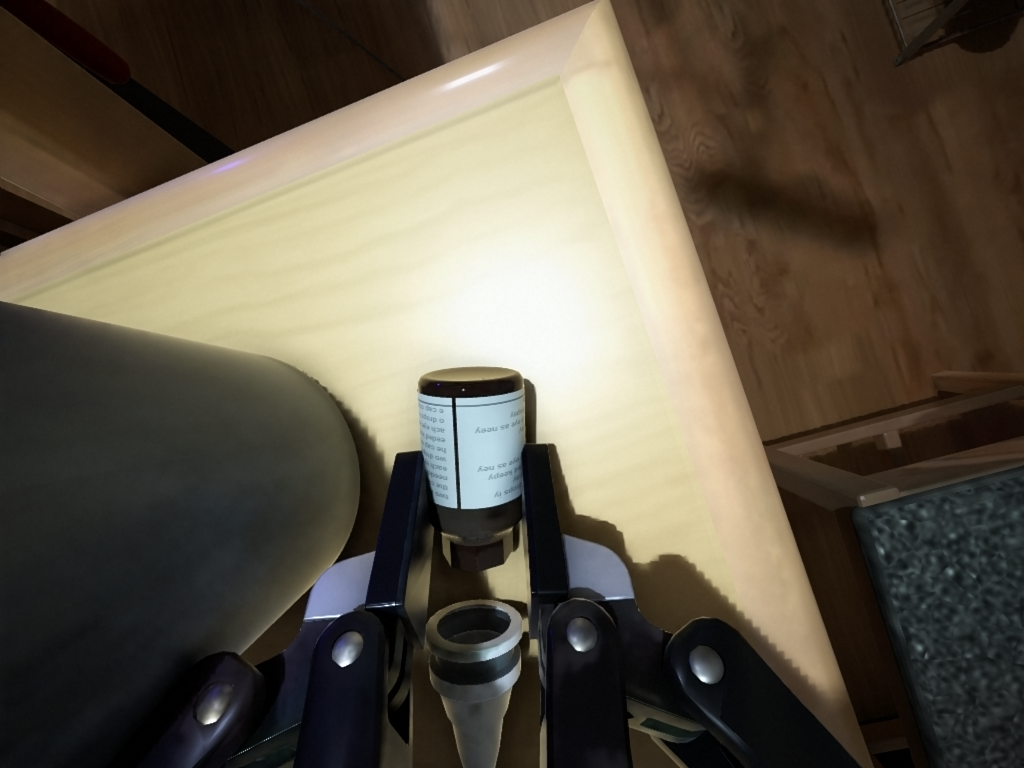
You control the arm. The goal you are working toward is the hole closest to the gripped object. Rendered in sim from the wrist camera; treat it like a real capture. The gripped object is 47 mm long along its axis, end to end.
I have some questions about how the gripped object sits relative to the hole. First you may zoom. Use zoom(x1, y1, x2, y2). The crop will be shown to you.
zoom(280, 280, 690, 690)
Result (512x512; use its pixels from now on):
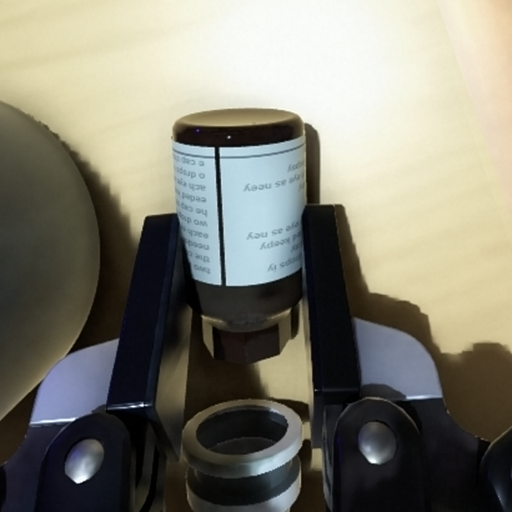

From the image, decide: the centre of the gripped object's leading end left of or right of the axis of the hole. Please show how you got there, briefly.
Leading end at [247, 338], hole at [242, 427]
Gap along the axis ≈ 17.0 mm
Pushed straight in, it lands at [250, 420]
Its miss has a component of 9.0 px right
Scale that way ≈ 4.87 px/mm
Offset = 9.0 / 4.87 = 1.8 mm
Answer: right

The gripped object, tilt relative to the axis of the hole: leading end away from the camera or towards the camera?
away

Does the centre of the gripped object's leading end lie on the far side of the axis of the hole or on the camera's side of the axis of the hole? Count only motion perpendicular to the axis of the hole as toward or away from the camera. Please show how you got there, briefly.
Leading end at [247, 338], hole at [242, 427]
Gap along the axis ≈ 17.0 mm
Pushed straight in, it lands at [250, 420]
Its miss has a component of 6.9 px away from the camera
Scale that way ≈ 2.56 px/mm
Offset = 6.9 / 2.56 = 2.7 mm
Answer: far side
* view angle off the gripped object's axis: 59°
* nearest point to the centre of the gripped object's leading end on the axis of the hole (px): [238, 344]
